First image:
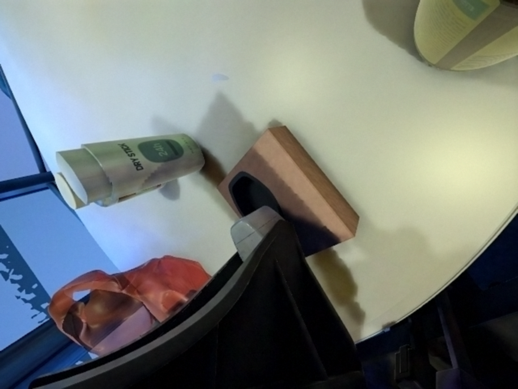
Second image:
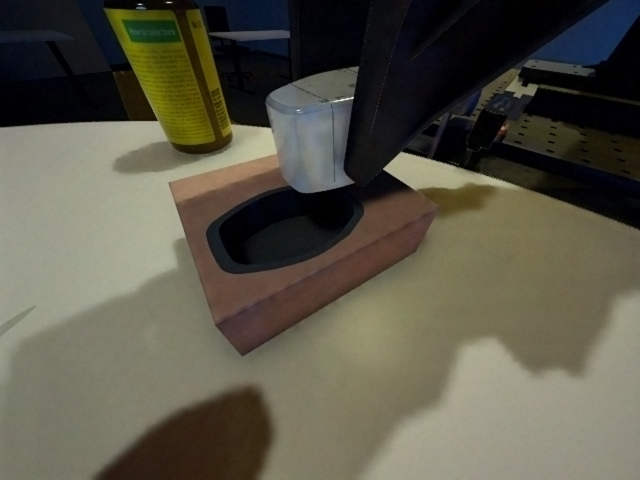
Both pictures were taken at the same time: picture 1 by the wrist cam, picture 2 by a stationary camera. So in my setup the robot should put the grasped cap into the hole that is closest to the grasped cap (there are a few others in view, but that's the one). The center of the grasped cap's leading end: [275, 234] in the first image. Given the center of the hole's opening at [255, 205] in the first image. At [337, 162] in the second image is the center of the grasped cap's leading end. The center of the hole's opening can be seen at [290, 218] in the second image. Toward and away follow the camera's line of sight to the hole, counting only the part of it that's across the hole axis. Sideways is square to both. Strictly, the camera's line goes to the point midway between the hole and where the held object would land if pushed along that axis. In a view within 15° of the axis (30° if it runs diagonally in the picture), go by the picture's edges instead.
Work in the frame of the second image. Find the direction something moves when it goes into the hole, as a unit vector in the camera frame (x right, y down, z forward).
[-0.02, 0.67, 0.74]
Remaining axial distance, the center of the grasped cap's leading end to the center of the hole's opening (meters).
0.0117 m
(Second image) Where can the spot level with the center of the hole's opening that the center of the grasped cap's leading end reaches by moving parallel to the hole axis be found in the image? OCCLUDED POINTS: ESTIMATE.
[335, 186]
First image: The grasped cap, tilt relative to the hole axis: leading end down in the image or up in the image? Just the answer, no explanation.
Down
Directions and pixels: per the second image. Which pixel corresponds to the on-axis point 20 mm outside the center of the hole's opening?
[285, 170]
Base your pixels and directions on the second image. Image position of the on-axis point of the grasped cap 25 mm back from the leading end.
[337, 89]
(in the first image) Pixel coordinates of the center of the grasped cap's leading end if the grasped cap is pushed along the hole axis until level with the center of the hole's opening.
[282, 227]
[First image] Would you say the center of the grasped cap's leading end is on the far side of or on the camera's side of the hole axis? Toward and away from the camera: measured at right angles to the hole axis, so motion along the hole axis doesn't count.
Camera's side
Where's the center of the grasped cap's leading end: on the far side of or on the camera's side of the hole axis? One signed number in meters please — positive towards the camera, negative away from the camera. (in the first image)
0.0055
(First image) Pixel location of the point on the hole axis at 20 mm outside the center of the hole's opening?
[241, 215]
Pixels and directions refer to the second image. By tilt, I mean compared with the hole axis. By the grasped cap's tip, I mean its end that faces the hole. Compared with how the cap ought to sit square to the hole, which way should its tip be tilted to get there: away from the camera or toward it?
Toward it
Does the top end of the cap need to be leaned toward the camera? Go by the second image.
No
